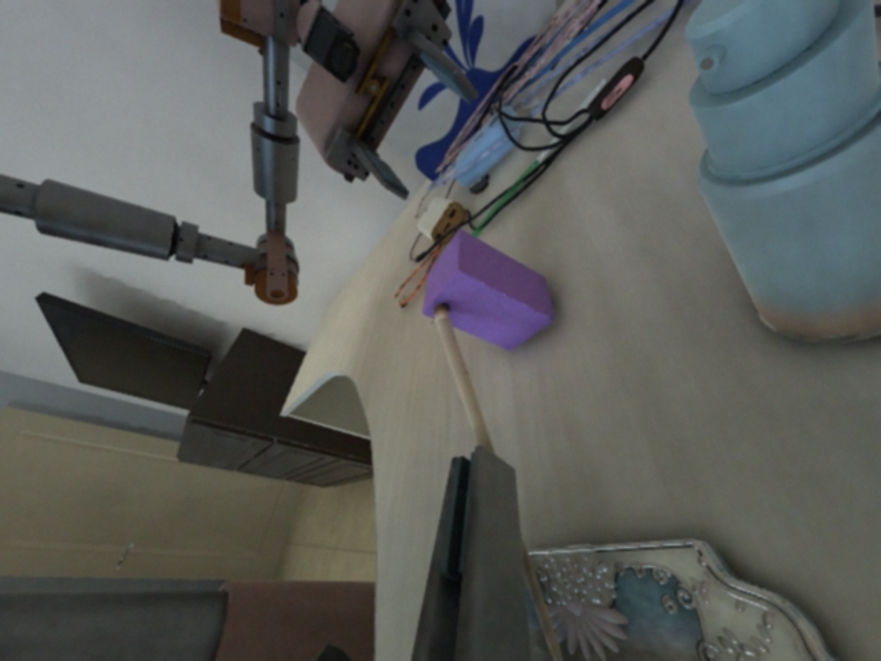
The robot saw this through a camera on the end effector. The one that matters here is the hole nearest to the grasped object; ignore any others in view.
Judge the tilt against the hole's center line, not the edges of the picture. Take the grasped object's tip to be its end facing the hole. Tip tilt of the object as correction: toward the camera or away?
As correction, the tip should be tilted 4° away from the camera.

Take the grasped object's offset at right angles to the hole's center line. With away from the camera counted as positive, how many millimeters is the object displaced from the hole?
-3.0 mm

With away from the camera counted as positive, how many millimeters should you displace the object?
3.0 mm

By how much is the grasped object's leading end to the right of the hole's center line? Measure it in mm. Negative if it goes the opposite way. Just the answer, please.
-3.5

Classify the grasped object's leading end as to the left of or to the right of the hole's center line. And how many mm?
3.5 mm left
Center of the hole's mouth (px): (443, 308)
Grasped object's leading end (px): (438, 305)
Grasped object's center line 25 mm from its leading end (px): (448, 337)
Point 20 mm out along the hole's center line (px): (441, 332)
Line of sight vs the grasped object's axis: 53 deg
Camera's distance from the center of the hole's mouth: 18.8 cm
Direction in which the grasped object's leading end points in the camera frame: [-0.26, -0.81, 0.53]
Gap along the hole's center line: 1.0 mm
